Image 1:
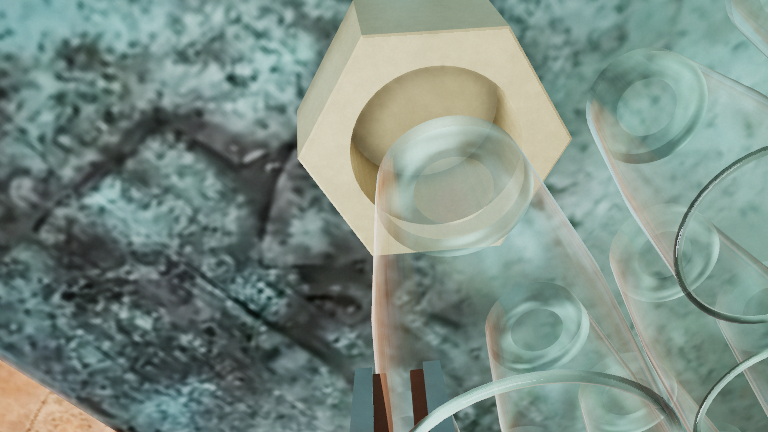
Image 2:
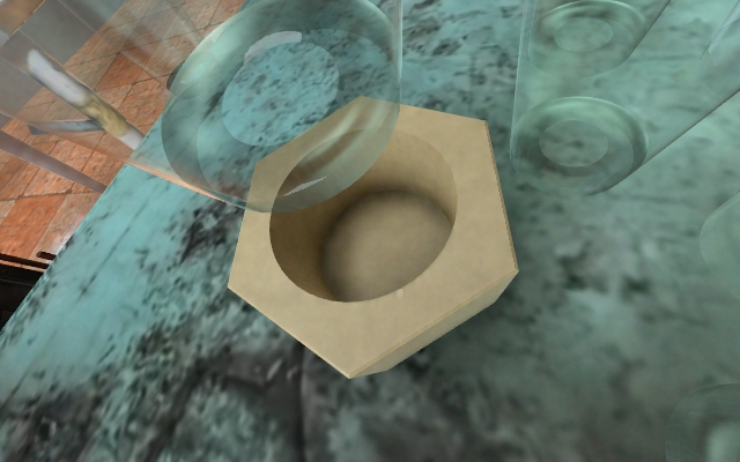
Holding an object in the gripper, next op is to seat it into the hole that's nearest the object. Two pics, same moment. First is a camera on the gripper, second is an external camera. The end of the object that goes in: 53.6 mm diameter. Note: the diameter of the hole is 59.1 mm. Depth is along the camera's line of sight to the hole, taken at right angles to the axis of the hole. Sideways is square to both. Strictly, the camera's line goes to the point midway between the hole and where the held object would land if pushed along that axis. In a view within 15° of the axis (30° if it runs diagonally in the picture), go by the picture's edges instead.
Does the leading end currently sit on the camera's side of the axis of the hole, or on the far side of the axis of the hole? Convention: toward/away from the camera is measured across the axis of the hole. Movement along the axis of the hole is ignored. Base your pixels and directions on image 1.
Camera's side

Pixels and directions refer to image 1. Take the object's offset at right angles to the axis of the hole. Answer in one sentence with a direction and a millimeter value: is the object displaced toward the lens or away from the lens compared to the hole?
It is displaced 4.8 mm toward the lens.

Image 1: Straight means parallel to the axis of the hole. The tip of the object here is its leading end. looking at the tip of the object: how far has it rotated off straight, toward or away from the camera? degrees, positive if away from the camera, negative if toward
-7°

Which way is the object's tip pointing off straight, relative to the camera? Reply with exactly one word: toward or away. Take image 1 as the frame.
toward
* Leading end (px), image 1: (450, 180)
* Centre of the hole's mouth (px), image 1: (436, 149)
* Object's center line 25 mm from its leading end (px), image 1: (465, 230)
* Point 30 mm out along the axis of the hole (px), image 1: (451, 189)
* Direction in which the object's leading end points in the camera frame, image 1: [-0.10, -0.59, 0.80]
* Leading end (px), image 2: (292, 112)
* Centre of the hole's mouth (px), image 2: (355, 203)
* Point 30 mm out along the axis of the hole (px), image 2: (310, 133)
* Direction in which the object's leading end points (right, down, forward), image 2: [0.20, 0.30, 0.93]
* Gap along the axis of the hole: 33.0 mm
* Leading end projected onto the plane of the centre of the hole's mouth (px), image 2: (346, 194)
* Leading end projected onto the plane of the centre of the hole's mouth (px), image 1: (434, 136)
